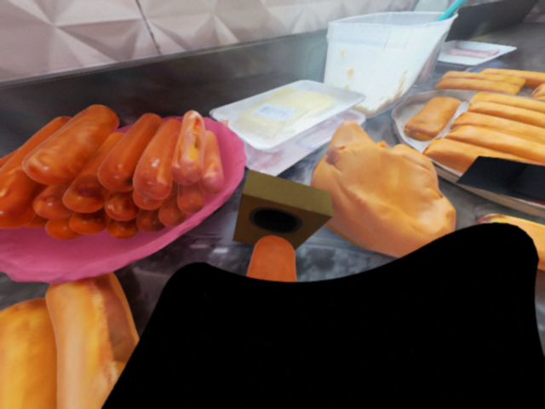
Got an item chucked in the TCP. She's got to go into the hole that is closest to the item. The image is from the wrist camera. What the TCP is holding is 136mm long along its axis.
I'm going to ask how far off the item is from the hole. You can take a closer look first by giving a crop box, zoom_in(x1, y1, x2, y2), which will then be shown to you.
zoom_in(240, 170, 350, 280)
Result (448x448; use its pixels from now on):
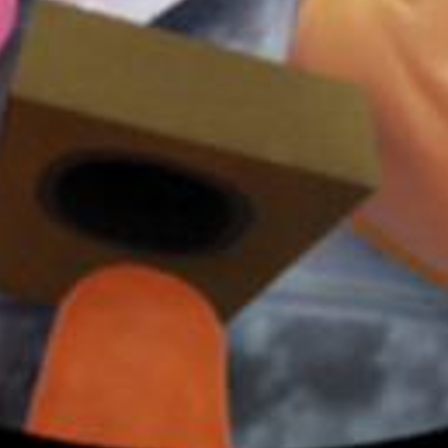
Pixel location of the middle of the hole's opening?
(143, 209)
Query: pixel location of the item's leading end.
(141, 274)
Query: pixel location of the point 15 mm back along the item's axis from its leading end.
(132, 370)
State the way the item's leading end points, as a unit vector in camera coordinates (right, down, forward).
[0.09, -0.78, 0.62]
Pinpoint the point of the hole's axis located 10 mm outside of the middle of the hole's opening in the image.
(137, 267)
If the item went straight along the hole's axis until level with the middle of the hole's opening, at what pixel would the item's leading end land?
(145, 232)
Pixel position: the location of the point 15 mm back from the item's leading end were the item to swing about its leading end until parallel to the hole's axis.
(131, 370)
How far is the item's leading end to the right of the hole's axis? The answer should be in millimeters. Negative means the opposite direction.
0.7
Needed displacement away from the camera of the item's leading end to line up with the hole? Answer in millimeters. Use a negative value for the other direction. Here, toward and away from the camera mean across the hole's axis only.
-7.0
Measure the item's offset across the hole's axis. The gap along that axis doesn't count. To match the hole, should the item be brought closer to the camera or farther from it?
Closer
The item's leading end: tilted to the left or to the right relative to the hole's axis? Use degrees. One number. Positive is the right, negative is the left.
-1
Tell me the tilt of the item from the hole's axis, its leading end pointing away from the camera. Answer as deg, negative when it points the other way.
1
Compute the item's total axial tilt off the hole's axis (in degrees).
1
